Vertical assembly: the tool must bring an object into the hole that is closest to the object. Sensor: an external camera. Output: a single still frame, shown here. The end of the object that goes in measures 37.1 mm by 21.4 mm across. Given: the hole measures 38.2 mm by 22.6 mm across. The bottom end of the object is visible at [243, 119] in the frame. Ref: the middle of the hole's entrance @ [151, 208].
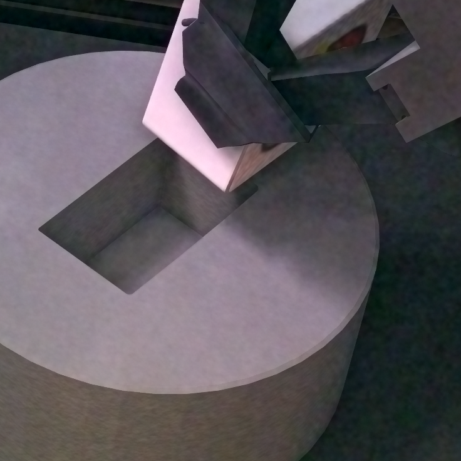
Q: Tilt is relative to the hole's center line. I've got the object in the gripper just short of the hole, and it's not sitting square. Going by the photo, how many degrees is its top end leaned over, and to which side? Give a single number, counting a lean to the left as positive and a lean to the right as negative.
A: -9°
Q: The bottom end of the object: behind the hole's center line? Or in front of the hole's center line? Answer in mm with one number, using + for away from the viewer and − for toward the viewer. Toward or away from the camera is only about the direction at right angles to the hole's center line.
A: 12.6
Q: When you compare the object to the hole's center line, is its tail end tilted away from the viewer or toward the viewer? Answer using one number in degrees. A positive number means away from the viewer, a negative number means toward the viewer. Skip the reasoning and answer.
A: 0
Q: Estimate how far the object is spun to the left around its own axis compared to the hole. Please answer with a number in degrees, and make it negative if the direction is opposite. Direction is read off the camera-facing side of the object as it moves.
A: 0
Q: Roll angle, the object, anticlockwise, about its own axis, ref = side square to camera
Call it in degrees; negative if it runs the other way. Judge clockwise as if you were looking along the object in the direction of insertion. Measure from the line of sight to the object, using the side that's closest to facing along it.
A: -23
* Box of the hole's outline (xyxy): [37, 126, 262, 296]
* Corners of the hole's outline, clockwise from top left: [37, 229], [171, 126], [262, 188], [130, 296]
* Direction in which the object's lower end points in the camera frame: [-0.28, 0.62, 0.73]
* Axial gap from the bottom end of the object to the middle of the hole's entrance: 14.6 mm
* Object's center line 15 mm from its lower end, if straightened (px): [254, 60]
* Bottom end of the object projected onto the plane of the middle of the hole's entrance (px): [232, 173]
